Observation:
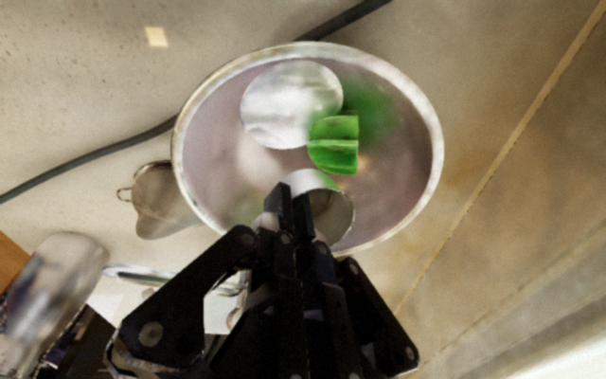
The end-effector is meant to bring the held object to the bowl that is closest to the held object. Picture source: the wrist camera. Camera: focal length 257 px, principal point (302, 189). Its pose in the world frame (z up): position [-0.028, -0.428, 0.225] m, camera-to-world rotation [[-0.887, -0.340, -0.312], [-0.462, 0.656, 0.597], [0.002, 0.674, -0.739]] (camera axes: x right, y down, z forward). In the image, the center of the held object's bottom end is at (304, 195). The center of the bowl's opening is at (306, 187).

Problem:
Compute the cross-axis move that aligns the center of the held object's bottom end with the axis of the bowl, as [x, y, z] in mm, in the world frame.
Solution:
[-1.7, -1.6, 0.0]
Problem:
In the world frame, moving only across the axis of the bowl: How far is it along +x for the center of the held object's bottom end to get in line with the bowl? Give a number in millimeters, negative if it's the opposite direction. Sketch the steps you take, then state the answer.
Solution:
Move right ≈ 2.2 mm, along [-0.88, -0.48, 0.00]
Move to the far side ≈ -0.6 mm, along [-0.48, 0.88, 0.00]
x: 2.2 × -0.88 + -0.6 × -0.48 = -1.6 mm
Answer: -1.6
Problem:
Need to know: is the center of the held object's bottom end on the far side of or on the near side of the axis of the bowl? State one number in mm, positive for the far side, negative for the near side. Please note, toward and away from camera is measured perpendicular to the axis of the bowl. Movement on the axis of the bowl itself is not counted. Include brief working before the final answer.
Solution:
Leading end at (304, 195), bowl at (306, 187)
Gap along the axis ≈ 8.3 mm
Pushed straight in, it lands at (303, 188)
Its miss has a component of 0.5 px to the far side
Scale that way ≈ 0.97 px/mm
Offset = 0.5 / 0.97 = 0.5 mm
Answer: 0.5
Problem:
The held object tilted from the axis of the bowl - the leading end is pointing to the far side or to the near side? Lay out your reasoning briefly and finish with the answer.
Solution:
Leading end at (304, 195)
30 mm back along its center line: (315, 220)
If it were straight, that would be at (304, 227)
The difference has a component of 4.9 px to the near side
At about 1.0 px/mm, that's 4.9 / 1.0 = 4.9 mm
Its rear end leans asin(4.9 / 30) = 9° that way, so its leading end points to the far side
Answer: Far side
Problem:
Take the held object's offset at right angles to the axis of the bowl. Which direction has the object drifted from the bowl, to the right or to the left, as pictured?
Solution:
It has drifted to the left.
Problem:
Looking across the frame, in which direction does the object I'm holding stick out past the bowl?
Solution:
To the left.
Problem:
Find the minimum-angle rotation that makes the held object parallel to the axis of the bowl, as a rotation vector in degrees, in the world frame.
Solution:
[-15, 8, 0]
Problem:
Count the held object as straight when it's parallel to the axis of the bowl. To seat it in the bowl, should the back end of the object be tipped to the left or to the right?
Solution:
left
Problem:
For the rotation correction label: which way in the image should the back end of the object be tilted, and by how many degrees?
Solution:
Left, 14°
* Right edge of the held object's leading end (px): (333, 191)
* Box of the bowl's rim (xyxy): [180, 58, 433, 255]
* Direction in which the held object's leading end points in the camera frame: [-0.25, -0.52, 0.82]
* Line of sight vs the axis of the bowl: 42°
